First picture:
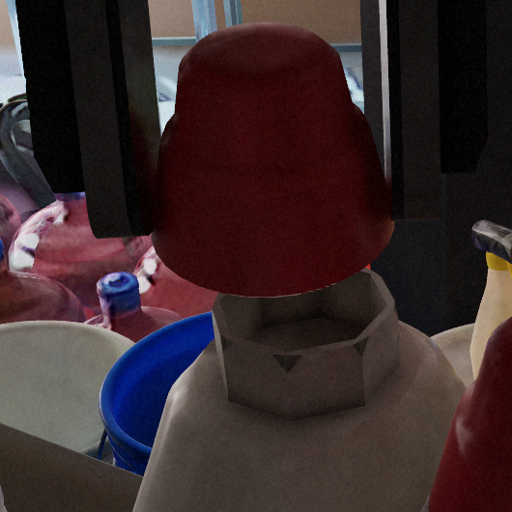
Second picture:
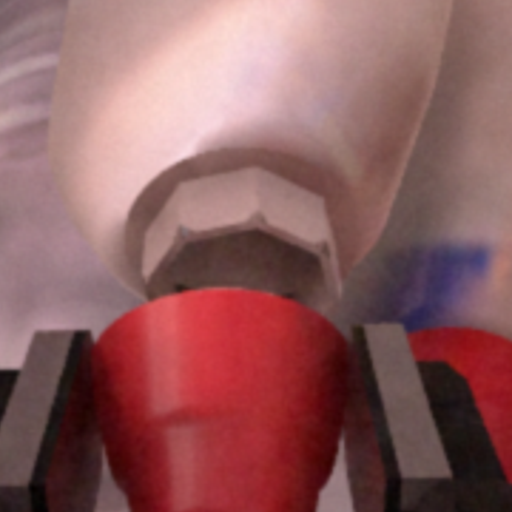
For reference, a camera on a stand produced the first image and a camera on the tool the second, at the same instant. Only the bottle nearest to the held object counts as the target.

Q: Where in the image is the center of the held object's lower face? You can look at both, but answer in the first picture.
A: [275, 225]
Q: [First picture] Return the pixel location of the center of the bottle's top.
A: [303, 302]
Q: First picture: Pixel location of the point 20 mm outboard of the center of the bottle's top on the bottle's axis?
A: [294, 184]
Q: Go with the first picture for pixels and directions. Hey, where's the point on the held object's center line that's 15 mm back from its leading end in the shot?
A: [267, 137]
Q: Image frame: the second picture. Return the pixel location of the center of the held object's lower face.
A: [220, 365]
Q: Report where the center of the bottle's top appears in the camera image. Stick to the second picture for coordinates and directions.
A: [243, 296]
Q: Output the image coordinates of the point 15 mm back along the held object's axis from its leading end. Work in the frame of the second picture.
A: [222, 463]
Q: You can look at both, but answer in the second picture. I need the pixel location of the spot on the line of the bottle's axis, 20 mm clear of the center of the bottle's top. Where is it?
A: [246, 404]
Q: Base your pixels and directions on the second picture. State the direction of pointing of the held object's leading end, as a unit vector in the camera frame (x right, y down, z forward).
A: [-0.03, -0.82, 0.57]
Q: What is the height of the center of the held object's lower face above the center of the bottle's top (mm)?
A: 13
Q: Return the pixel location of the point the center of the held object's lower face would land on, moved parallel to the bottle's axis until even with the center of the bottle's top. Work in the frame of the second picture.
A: [220, 295]
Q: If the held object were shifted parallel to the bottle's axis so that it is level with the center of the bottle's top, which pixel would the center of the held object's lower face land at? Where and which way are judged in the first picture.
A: [281, 302]
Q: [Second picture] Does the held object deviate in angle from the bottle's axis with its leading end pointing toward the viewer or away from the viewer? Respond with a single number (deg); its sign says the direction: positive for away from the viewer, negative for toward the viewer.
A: -7
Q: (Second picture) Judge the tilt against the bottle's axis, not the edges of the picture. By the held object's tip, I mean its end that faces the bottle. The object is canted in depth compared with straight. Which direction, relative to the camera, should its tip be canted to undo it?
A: Away from the camera
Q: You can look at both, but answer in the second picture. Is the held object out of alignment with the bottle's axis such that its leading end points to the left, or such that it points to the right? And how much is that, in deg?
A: 1 degree left
